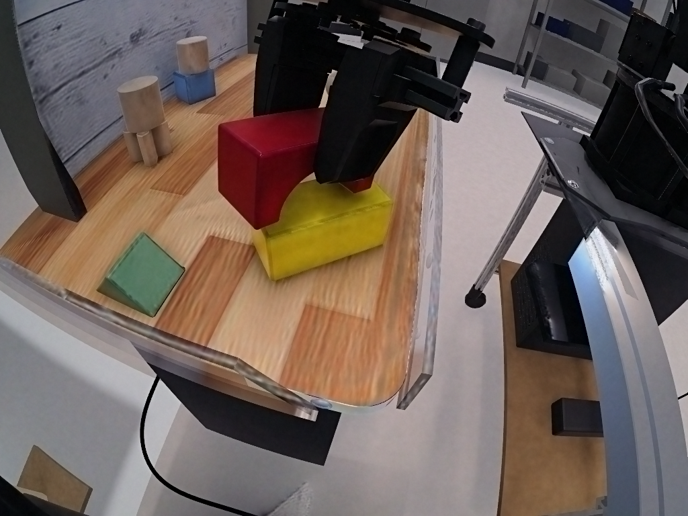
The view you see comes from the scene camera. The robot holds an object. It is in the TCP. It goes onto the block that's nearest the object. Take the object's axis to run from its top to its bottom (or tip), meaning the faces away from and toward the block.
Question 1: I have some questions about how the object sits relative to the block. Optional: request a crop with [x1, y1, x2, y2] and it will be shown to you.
[140, 20, 450, 330]
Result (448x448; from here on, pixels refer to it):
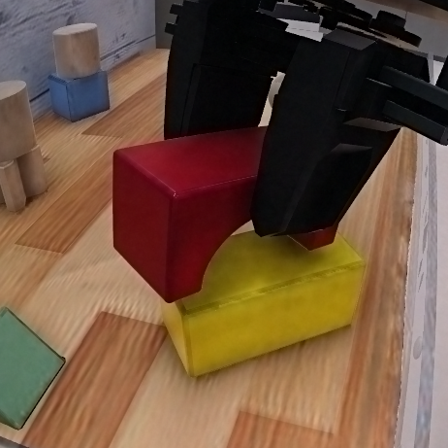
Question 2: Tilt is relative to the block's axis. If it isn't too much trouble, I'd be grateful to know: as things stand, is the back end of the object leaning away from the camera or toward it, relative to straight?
Away
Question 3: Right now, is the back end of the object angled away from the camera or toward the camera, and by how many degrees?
Away from the camera, 6 degrees
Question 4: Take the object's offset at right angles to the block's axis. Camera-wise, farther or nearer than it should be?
Nearer
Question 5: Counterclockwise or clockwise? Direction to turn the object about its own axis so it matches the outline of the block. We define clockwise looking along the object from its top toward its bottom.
Clockwise
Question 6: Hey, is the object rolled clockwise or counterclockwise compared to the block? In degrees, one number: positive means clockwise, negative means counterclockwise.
-15
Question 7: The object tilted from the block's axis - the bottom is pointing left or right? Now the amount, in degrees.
6° left
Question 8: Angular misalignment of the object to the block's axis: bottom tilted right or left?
Left
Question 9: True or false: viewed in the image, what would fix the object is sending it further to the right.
True
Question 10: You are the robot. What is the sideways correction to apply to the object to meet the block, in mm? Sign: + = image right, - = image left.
+9.9 mm
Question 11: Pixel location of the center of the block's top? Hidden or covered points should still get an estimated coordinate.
(261, 256)
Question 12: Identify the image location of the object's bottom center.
(228, 244)
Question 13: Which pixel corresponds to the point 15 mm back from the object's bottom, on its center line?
(235, 199)
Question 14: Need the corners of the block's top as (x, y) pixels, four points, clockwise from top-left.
(153, 253), (323, 212), (369, 261), (183, 315)
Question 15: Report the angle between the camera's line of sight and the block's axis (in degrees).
51
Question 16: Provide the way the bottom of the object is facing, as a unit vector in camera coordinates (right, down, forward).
[-0.19, 0.72, 0.67]
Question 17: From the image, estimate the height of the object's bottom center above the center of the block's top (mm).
7.2
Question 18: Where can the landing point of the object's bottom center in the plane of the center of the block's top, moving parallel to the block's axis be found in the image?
(228, 263)
